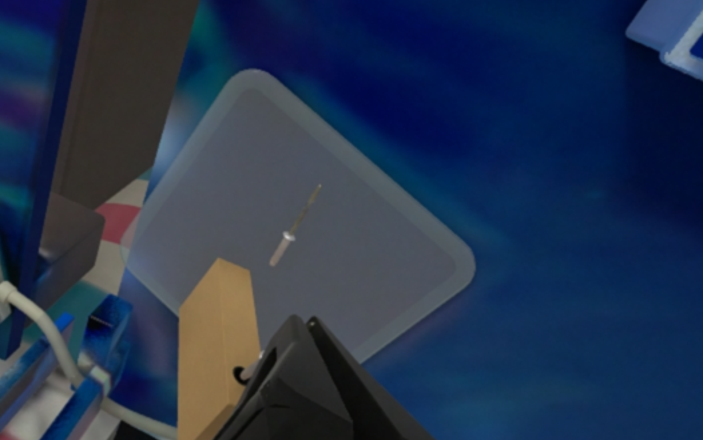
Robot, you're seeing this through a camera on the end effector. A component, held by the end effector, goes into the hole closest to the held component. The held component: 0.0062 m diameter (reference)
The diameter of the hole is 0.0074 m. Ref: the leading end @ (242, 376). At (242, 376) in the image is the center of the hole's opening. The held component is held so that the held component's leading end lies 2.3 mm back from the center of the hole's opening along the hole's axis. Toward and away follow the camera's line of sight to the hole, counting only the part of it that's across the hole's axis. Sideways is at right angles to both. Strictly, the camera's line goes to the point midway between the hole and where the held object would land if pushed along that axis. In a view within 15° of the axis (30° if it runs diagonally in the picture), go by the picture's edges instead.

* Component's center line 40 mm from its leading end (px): (302, 331)
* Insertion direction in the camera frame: [-0.52, 0.72, 0.46]
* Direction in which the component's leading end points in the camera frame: [-0.49, 0.59, 0.65]
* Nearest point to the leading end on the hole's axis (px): (245, 372)
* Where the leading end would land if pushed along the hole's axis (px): (239, 380)
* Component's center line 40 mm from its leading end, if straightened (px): (303, 310)
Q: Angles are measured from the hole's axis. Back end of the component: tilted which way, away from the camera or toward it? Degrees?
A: Toward the camera, 12°
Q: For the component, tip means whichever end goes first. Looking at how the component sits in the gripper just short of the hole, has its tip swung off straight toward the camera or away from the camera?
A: Its tip has swung 12° away from the camera.
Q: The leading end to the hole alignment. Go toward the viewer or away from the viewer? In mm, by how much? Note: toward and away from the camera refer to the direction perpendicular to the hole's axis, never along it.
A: Away, 3.1 mm
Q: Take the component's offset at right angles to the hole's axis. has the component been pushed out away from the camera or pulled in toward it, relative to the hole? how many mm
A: pulled in toward the camera, 3.1 mm
